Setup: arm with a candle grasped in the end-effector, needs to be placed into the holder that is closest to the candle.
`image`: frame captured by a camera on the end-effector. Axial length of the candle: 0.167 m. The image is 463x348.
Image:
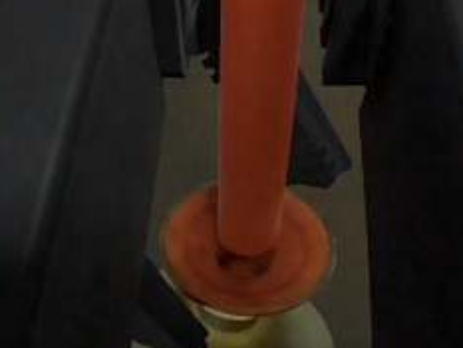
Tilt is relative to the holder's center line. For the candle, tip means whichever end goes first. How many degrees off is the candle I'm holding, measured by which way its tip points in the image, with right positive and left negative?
5°
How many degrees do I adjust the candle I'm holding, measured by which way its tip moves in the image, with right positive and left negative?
-5°
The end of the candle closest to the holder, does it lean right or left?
It leans right.
